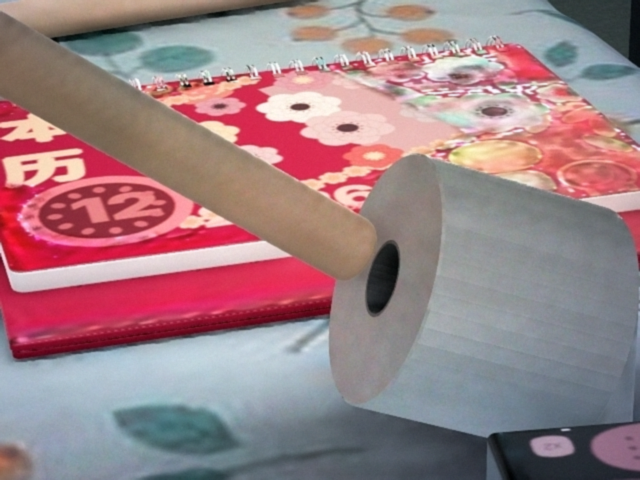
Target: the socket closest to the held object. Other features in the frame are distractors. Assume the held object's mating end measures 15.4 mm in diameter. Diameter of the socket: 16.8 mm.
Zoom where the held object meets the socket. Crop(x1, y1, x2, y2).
crop(170, 70, 510, 410)
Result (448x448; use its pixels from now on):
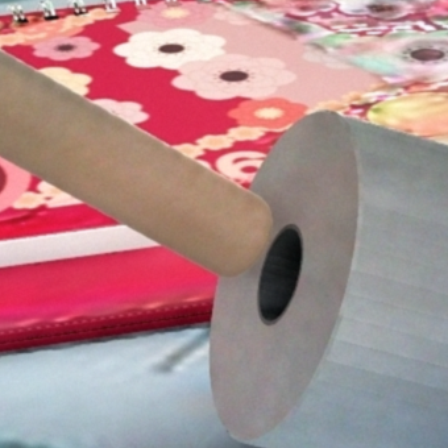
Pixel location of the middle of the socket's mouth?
(280, 274)
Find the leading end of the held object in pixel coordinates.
(257, 246)
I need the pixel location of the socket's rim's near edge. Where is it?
(297, 279)
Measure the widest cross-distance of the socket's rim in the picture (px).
95
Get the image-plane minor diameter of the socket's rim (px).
35
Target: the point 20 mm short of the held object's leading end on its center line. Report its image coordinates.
(165, 195)
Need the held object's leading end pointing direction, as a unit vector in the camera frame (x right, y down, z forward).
[0.79, 0.44, 0.43]
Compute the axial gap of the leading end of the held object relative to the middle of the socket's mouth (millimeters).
8
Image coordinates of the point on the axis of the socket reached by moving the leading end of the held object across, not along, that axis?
(239, 264)
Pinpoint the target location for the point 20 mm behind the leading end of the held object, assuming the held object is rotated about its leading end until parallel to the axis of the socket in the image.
(151, 218)
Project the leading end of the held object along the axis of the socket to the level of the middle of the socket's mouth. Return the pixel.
(298, 257)
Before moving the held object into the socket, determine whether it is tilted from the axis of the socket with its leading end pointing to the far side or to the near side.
Far side
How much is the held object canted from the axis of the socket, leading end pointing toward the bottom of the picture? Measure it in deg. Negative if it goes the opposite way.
+13
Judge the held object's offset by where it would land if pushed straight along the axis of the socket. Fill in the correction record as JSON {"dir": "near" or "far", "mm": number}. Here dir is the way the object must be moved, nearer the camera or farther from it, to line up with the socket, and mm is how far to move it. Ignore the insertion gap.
{"dir": "far", "mm": 6}
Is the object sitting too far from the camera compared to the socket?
No
